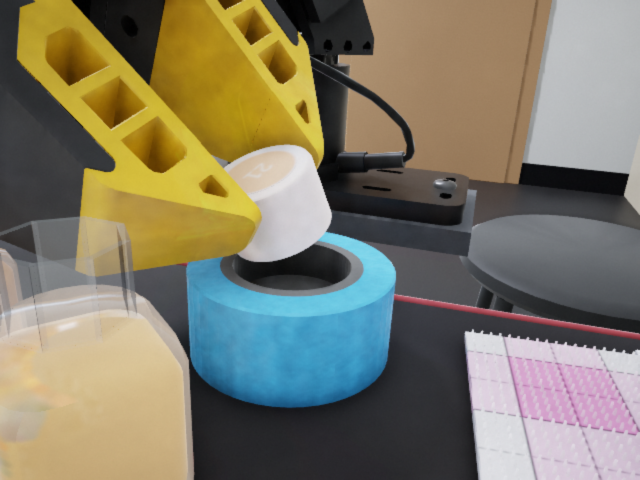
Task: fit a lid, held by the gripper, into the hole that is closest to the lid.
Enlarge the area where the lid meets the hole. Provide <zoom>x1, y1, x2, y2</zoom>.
<zoom>110, 100, 400, 390</zoom>
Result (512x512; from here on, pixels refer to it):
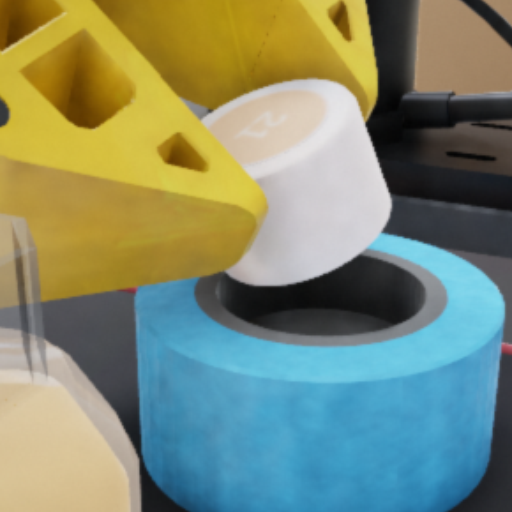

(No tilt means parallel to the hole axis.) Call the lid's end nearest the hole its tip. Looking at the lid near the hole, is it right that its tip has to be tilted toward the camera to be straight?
Yes

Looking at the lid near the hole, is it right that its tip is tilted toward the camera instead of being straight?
No

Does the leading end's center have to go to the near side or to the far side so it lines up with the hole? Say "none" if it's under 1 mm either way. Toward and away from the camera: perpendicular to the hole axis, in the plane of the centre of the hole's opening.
none

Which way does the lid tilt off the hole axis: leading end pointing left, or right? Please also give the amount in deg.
Right, 20.0°

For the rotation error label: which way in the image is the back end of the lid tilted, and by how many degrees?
Left, 20.0°
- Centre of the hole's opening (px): [322, 289]
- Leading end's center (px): [304, 227]
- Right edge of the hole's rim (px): [426, 291]
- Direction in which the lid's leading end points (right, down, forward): [0.29, 0.77, 0.57]
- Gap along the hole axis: 10.6 mm
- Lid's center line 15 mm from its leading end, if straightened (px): [306, 134]
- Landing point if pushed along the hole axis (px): [303, 289]
